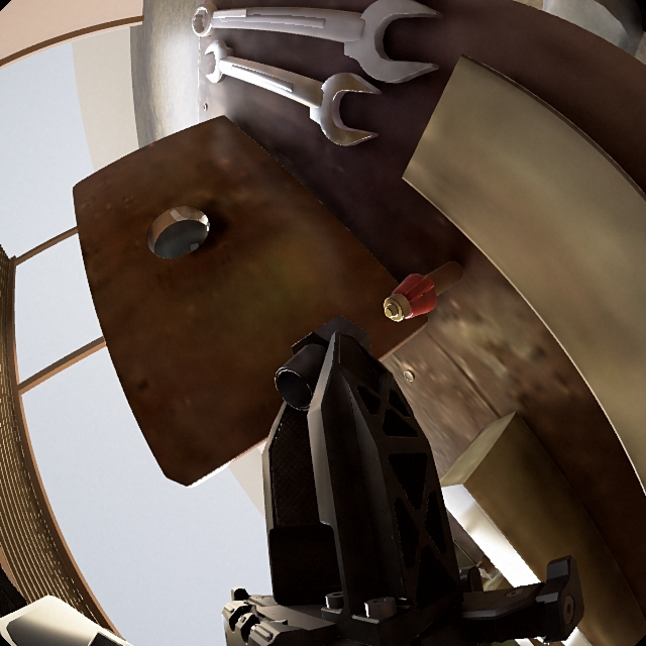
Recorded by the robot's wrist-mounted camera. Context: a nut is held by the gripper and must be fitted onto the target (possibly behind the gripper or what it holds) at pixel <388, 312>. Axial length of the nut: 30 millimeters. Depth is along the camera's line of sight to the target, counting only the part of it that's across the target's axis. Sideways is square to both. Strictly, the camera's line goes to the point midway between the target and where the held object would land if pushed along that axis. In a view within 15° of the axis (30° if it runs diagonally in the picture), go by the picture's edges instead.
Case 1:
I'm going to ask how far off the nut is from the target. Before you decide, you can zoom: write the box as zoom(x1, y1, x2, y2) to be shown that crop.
zoom(220, 260, 410, 450)
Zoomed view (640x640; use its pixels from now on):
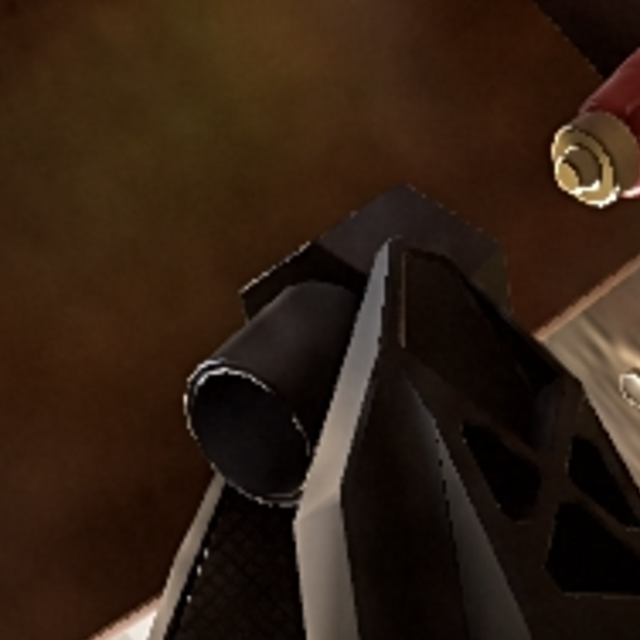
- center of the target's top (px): (567, 177)
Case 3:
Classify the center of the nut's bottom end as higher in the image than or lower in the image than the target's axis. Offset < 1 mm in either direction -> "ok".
lower
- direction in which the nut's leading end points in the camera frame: [0.55, -0.37, 0.75]
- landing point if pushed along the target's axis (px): (575, 192)
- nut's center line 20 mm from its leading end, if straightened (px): (269, 384)
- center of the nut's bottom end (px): (420, 290)
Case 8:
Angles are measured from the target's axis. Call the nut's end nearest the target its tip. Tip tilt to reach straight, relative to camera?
21° toward the camera.
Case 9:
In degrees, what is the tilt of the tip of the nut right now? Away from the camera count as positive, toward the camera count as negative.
+21°
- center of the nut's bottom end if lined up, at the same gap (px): (411, 273)
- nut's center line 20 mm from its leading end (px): (313, 381)
